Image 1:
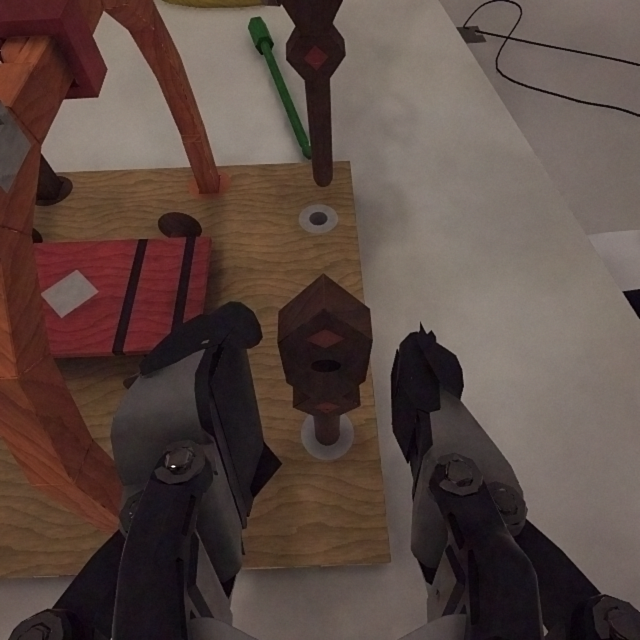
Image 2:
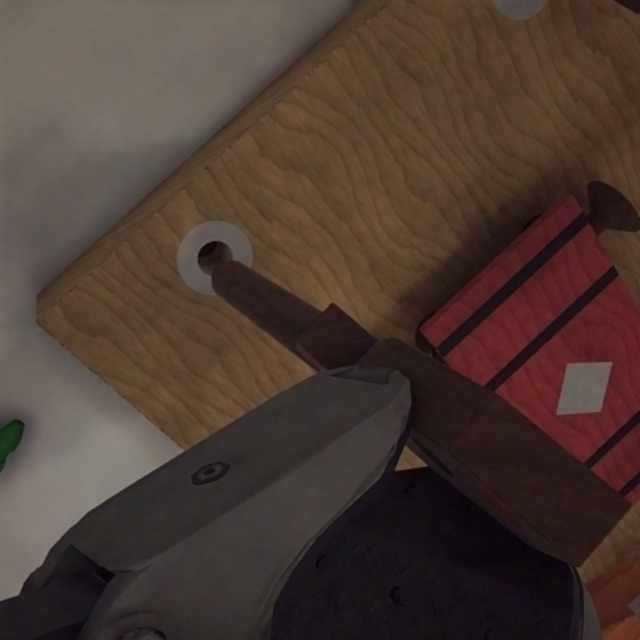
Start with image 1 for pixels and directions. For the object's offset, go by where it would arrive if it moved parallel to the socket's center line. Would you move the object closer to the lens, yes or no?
Yes
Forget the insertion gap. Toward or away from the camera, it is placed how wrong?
Too far away from the camera
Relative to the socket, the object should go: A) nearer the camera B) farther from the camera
A
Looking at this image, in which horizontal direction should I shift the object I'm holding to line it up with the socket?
To the left.
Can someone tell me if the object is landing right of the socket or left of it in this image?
It's landing right of it.
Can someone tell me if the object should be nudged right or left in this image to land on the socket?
It should be nudged left.
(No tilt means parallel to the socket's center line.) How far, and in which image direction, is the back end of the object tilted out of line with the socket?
2° to the left
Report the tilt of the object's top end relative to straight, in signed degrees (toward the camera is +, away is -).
+6°
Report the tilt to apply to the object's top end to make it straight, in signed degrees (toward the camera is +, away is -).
-6°
